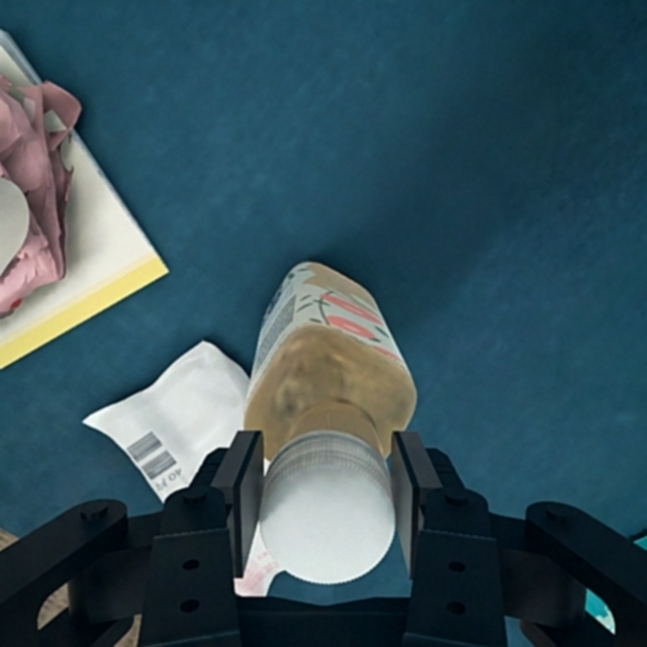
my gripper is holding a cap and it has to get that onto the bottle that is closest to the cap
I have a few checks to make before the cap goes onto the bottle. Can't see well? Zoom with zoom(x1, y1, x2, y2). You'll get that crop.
zoom(210, 340, 460, 590)
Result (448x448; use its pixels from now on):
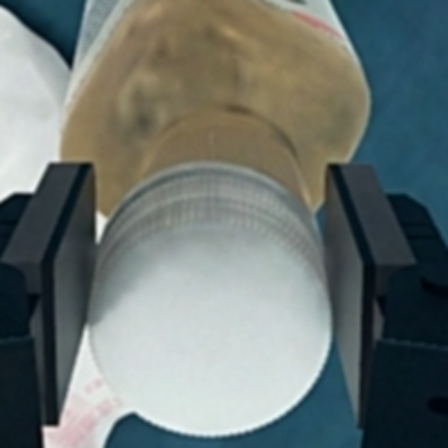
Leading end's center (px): (210, 267)
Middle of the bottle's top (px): (227, 246)
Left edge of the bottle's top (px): (136, 256)
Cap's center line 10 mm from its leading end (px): (209, 300)
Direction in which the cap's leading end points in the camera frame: [0.01, -0.20, 0.98]
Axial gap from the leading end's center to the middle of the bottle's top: 9.3 mm
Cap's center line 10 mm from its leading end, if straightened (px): (213, 306)

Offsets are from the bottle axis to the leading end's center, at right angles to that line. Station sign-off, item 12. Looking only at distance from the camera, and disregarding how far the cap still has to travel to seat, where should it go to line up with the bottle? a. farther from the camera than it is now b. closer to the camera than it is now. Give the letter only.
a

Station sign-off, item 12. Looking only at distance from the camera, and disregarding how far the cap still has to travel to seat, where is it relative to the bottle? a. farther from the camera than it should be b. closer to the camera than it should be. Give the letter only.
b

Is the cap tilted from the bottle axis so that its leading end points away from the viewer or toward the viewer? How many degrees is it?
6° away

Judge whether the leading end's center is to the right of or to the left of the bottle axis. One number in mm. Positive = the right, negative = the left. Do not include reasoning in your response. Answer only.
-3.4

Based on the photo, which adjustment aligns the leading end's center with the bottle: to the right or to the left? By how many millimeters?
3.4 mm right

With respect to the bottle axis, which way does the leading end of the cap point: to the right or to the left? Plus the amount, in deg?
3° right

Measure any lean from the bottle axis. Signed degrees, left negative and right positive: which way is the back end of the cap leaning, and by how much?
-3°
